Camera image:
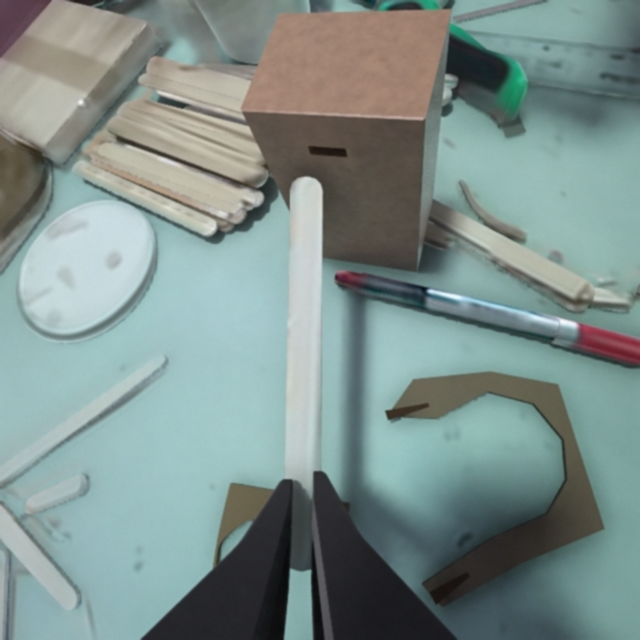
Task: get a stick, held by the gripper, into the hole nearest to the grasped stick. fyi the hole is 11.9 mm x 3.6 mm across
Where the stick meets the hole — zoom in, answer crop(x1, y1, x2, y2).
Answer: crop(190, 90, 390, 290)
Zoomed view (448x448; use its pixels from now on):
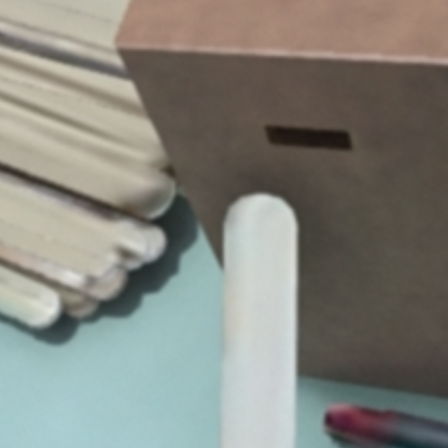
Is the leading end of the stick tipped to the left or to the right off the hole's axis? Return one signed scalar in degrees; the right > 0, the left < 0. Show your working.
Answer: Leading end at (260, 196)
30 mm back along its center line: (258, 401)
If it were straight, that would be at (199, 386)
The difference has a component of 61.1 px to the right
At about 7.55 px/mm, that's 61.1 / 7.55 = 8.1 mm
Its back end leans asin(8.1 / 30) = 16° that way, so its leading end points to the left
=> -16
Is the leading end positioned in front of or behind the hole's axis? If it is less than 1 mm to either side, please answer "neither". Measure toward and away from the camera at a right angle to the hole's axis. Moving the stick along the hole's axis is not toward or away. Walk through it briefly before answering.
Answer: Leading end at (260, 196), hole at (308, 138)
Gap along the axis ≈ 5.3 mm
Pushed straight in, it lands at (271, 165)
Its miss has a component of 39.1 px away from the viewer
Scale that way ≈ 4.64 px/mm
Offset = 39.1 / 4.64 = 8.4 mm
=> Behind
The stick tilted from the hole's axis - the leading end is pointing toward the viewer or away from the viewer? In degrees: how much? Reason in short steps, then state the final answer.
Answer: If it were straight, the stick would be seen about 56° from end-on
It's seen about 60° from end-on
Its back end leans 60 - 56 = 4° away from the viewer, so its leading end points toward the viewer
=> 4° toward
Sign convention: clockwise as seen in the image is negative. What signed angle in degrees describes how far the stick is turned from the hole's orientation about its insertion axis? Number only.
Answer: -14
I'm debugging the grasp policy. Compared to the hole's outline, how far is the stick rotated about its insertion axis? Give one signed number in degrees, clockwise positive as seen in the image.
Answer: 14°
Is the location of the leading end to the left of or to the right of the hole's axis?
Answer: Left
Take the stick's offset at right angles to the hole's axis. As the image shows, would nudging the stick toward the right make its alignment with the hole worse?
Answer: No
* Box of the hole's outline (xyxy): [263, 125, 353, 151]
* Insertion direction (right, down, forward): [0.26, -0.93, 0.27]
